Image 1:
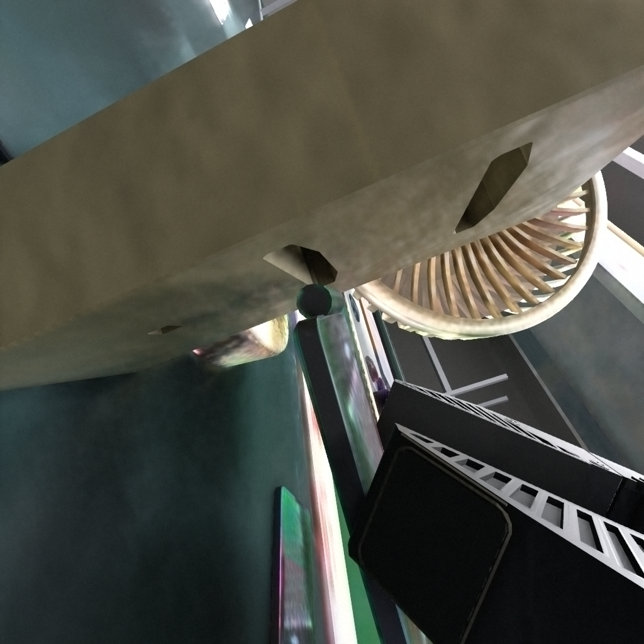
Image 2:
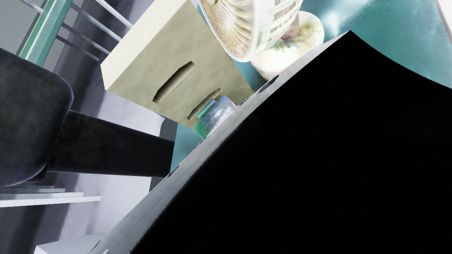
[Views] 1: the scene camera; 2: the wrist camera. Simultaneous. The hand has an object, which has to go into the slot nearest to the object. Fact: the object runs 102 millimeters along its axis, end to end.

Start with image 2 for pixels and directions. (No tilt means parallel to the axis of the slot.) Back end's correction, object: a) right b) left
b
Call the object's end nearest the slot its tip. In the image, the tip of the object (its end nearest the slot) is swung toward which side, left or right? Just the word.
left
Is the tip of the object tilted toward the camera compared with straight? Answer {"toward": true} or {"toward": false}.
{"toward": true}
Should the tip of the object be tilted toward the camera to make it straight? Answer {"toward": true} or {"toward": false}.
{"toward": false}
